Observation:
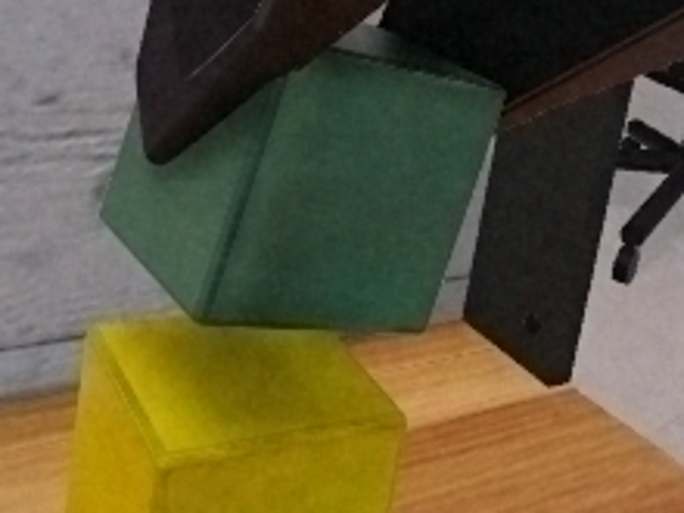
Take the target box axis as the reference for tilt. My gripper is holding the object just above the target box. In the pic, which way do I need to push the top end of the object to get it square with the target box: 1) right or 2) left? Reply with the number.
2
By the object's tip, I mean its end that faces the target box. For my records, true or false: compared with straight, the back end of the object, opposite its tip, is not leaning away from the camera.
False
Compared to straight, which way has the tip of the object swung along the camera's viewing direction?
Toward the camera
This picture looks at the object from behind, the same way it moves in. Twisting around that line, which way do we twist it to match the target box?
Clockwise.
